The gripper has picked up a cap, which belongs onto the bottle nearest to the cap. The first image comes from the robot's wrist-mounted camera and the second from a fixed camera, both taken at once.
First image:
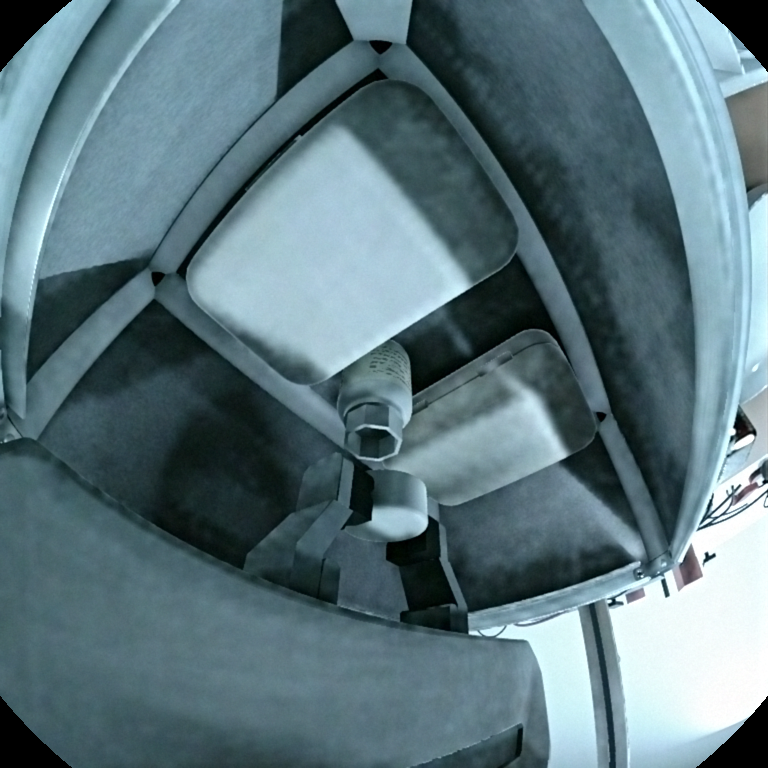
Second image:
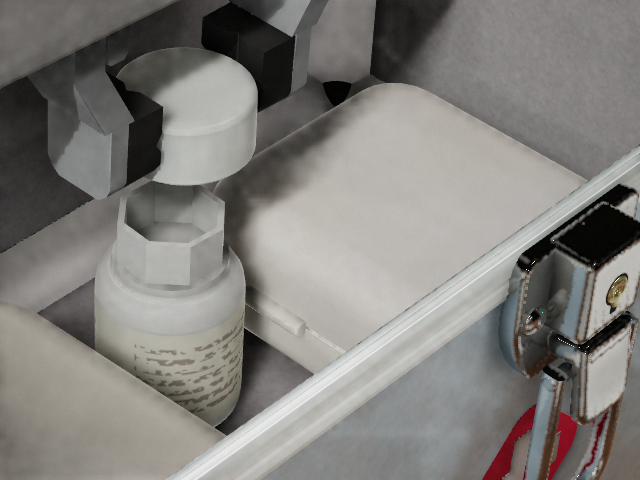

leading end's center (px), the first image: (384, 491)
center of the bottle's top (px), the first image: (372, 443)
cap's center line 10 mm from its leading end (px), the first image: (383, 516)
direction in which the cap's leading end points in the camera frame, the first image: [0.02, -0.67, 0.74]
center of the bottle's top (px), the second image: (171, 213)
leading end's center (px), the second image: (184, 142)
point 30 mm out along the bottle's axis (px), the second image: (173, 99)
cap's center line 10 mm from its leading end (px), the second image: (184, 103)
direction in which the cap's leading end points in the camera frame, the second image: [-0.05, 0.77, 0.63]
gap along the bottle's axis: 0.023 m
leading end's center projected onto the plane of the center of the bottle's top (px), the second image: (182, 228)
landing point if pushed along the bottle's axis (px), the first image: (385, 441)

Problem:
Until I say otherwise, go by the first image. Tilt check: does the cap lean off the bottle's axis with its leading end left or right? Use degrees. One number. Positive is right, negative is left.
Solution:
0

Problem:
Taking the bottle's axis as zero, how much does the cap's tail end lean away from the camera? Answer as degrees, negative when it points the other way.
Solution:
0

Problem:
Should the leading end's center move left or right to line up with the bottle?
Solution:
left

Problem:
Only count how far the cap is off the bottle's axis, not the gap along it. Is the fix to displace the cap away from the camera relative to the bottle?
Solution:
Yes

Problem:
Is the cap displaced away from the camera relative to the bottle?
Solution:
No

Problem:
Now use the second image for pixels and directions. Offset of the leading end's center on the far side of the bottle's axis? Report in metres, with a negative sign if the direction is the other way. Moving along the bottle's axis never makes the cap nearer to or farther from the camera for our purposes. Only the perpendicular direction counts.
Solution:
-0.005

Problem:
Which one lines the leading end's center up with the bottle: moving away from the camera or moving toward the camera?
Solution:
away
